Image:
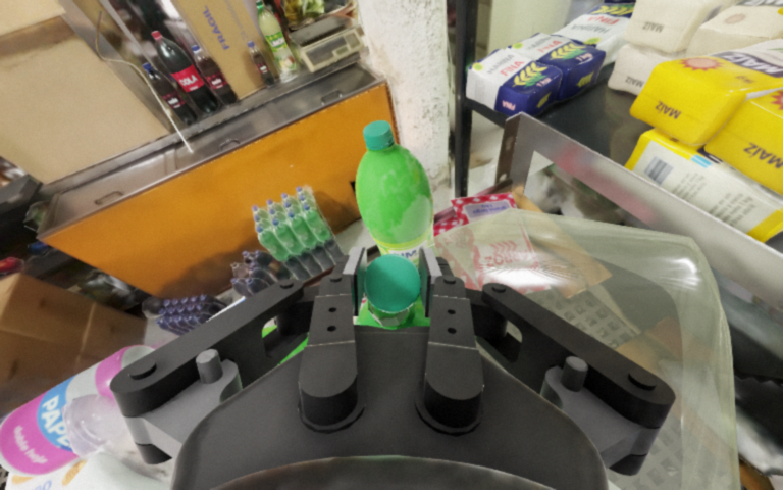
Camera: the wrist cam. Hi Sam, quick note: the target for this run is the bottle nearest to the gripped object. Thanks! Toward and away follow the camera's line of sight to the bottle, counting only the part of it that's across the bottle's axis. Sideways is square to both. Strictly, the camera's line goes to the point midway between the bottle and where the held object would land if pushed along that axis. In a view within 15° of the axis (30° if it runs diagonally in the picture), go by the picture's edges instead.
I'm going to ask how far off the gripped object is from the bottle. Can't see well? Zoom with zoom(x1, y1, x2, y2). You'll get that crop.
zoom(360, 220, 470, 330)
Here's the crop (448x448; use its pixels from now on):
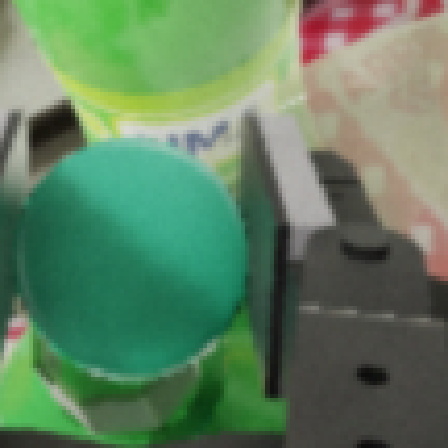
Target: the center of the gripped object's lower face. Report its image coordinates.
[132, 266]
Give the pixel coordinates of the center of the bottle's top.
[108, 326]
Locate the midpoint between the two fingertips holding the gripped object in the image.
[133, 195]
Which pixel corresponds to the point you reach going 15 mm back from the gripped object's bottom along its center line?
[131, 253]
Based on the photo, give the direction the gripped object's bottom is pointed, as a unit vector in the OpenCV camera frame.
[0.01, 0.25, 0.97]
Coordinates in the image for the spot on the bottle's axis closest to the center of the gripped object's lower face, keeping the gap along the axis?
[80, 270]
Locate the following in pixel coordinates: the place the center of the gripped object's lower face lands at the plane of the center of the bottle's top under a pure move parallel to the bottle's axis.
[156, 323]
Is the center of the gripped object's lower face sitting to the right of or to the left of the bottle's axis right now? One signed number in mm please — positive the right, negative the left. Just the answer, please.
6.8
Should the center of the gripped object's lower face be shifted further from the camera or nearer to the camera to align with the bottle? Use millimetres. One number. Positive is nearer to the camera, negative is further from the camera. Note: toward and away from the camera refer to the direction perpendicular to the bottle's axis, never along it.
-3.0
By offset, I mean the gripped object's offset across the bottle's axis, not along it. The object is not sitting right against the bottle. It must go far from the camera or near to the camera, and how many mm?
Far from the camera, by 3.0 mm.
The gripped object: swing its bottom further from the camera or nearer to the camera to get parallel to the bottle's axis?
nearer
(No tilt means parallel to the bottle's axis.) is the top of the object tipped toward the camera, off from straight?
yes
